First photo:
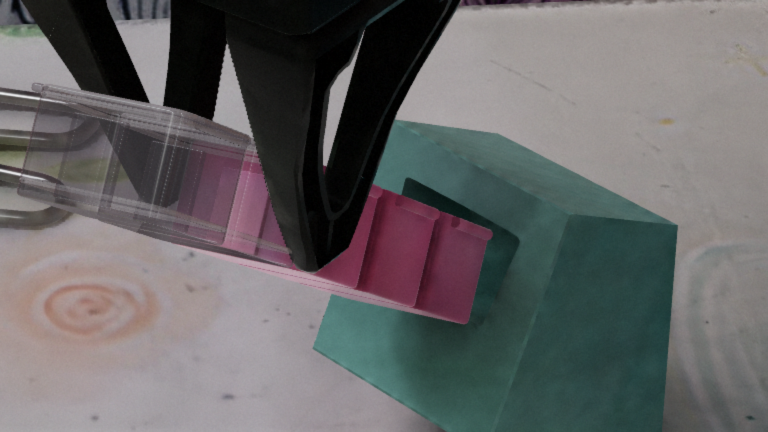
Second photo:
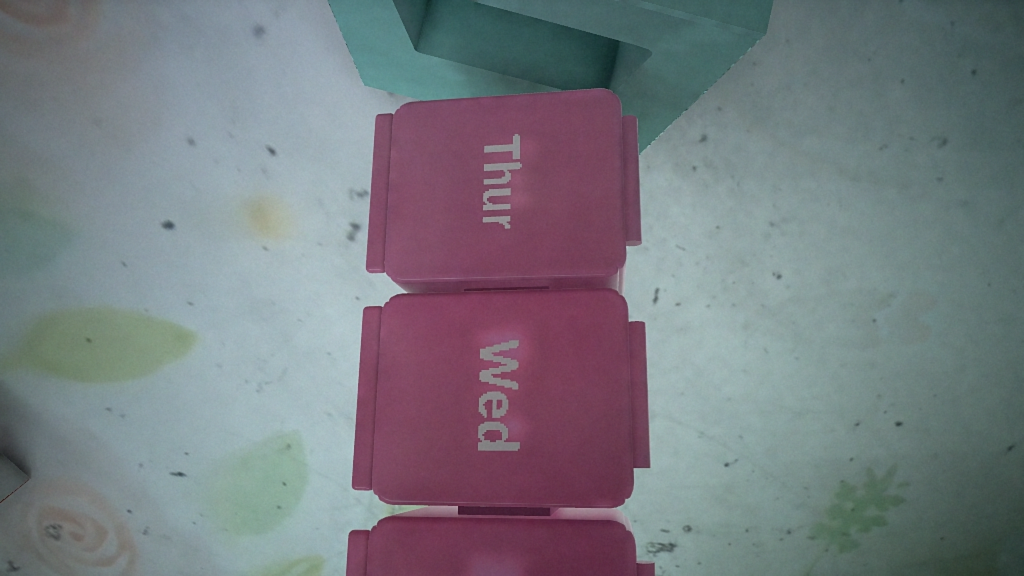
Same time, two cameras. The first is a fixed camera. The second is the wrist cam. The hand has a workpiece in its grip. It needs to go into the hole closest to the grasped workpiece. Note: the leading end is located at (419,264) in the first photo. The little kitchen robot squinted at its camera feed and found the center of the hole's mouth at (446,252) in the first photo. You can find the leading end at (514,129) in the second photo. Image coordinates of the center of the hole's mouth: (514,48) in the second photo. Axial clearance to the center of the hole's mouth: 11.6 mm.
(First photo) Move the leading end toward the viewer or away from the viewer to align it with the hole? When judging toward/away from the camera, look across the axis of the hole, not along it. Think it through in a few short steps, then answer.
The first photo: leading end at (419,264), hole at (446,252)
The second photo: leading end at (514,129), hole at (514,48)
Let g be the gap along the axis, d the offset away from the first photo's camera, and s the offset downward in the first photo
s ≈ 3.5 mm
In the first photo it looks 6.1 mm out along the axis: 0.65 g + 0.76 d = 6.1
In the second photo it looks 11.7 mm out along the axis: 0.92 g + 0.14 d + 0.36 s = 11.7
Solving: g = 11.6 mm, d = -1.9 mm
=> away
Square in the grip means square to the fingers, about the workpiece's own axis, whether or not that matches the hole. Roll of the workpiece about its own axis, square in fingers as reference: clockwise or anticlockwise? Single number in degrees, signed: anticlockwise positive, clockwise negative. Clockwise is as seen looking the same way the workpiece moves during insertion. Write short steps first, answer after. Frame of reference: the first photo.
Across its leading end, its midline runs from (408,312) to (430,217)
Square in the fingers, that would run from (401,310) to (437,219)
So it's rolled about 9° anticlockwise
=> 9
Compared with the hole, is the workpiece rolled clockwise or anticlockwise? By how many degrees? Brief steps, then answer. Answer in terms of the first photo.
Across its leading end, its midline runs from (408,312) to (430,217)
Matched to the hole, that would run from (398,308) to (440,221)
So it's rolled about 14° anticlockwise
=> anticlockwise, 14°
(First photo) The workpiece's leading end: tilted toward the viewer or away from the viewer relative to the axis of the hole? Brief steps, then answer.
Leading end at (419,264)
50 mm back along its center line: (322,230)
If it were straight, that would be at (270,253)
The difference has a component of 43.7 px toward the viewer
At about 3.35 px/mm, that's 43.7 / 3.35 = 13.0 mm
Its back end leans asin(13.0 / 50) = 15° that way, so its leading end points away from the viewer
=> away
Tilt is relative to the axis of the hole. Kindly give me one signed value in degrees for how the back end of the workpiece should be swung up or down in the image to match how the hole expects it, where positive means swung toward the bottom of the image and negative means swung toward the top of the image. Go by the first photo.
+7°
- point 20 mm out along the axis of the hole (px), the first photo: (390,247)
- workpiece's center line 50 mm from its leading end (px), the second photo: (513,453)
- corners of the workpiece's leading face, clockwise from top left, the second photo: (393,100), (618,83), (617,154), (433,165)
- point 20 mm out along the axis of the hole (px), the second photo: (484,171)
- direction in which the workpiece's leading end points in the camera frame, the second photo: [0.01, -0.97, 0.25]
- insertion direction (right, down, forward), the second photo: [0.23, -0.97, 0.07]
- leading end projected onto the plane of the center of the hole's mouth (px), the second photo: (531,60)
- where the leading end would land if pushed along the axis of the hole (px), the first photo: (451,267)
